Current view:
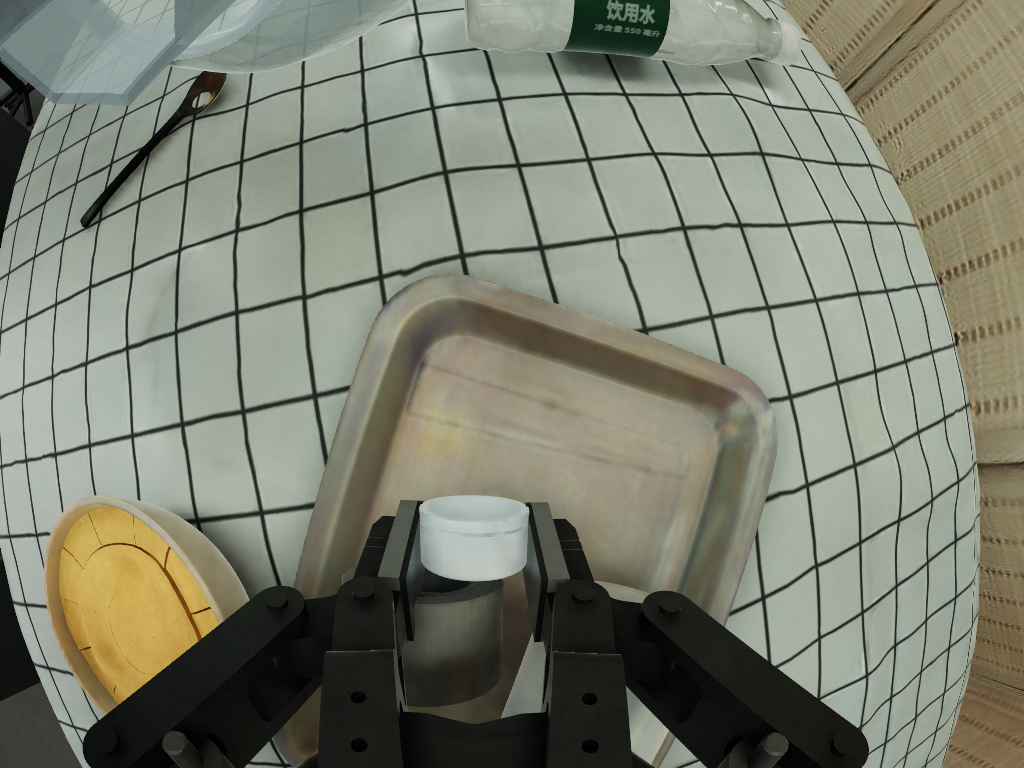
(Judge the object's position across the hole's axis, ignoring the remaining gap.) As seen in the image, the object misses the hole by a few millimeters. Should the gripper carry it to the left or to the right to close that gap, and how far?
To the left, 15.2 mm
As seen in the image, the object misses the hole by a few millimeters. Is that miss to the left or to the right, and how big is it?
To the right, 15.2 mm
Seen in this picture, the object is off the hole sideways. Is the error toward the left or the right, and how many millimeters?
Toward the right, 15.2 mm
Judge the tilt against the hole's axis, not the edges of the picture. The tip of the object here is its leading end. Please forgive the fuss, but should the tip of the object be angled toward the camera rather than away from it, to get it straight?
Yes
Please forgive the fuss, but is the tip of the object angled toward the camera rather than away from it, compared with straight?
No
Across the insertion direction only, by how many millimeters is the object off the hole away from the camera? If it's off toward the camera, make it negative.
-8.2 mm
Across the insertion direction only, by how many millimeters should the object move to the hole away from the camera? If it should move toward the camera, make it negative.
+8.2 mm
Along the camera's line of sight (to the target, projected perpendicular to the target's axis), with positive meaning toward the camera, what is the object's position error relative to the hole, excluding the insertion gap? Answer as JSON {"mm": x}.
{"mm": 8.2}
